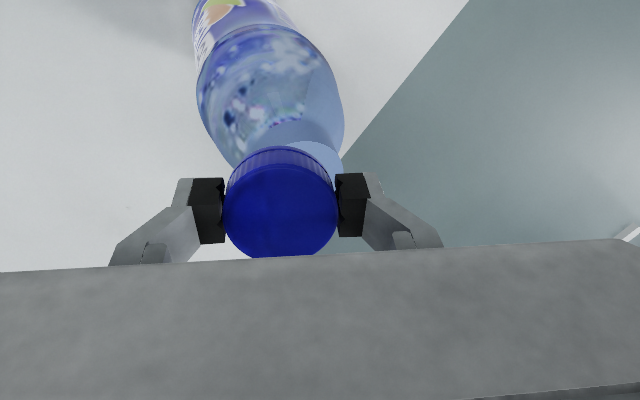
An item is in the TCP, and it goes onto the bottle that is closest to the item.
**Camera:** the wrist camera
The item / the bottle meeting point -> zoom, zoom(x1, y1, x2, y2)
zoom(150, 70, 390, 310)
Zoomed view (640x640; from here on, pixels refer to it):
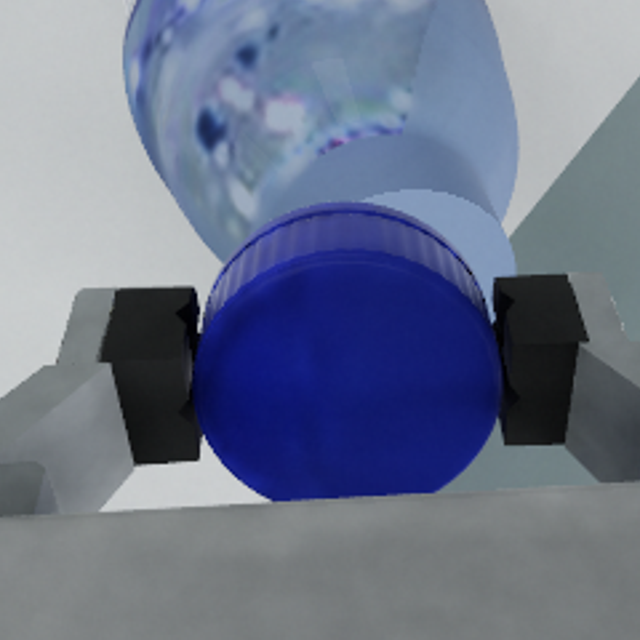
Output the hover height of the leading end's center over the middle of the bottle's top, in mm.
5.4
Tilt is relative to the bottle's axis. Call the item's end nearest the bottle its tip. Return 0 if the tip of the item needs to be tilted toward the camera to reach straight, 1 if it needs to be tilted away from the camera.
0
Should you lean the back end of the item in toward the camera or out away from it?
away
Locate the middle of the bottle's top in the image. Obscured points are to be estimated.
(405, 289)
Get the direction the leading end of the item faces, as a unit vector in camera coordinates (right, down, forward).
[-0.12, -0.45, 0.89]
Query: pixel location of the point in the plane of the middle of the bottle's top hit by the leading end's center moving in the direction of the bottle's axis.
(341, 312)
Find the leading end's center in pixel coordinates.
(348, 335)
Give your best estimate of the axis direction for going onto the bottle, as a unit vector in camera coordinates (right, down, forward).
[-0.27, -0.62, 0.74]
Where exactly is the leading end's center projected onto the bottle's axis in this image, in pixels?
(414, 311)
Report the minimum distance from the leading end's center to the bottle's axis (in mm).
10.1
